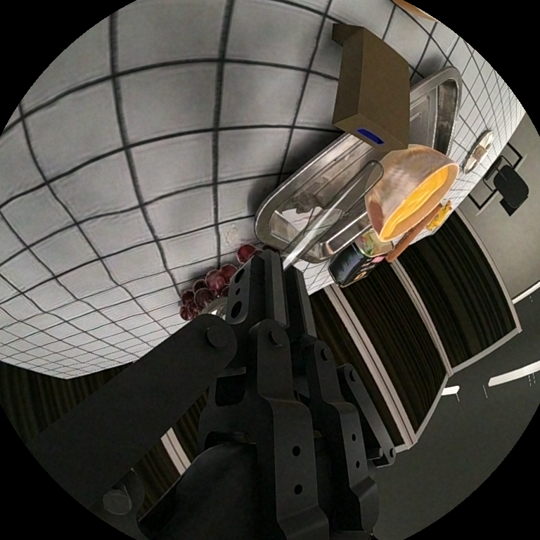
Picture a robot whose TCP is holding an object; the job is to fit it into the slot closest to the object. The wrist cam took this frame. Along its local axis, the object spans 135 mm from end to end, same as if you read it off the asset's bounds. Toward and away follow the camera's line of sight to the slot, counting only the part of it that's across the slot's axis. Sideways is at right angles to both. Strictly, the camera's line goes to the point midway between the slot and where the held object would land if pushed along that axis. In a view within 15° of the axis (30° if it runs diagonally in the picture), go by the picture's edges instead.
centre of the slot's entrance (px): [371, 136]
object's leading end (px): [381, 163]
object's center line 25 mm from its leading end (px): [342, 203]
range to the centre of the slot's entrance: 9.7 cm
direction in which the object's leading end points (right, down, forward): [0.64, -0.65, -0.40]
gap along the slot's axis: 11.3 mm
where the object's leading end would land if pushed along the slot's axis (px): [384, 140]
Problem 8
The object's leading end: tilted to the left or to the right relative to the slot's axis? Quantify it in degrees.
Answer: 32° right
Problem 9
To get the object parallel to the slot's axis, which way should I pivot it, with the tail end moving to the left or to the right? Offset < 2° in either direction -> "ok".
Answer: right
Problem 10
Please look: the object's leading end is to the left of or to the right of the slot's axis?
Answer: right
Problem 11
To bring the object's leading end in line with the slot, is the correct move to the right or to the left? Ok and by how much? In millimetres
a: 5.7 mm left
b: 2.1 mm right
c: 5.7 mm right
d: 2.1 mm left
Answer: a
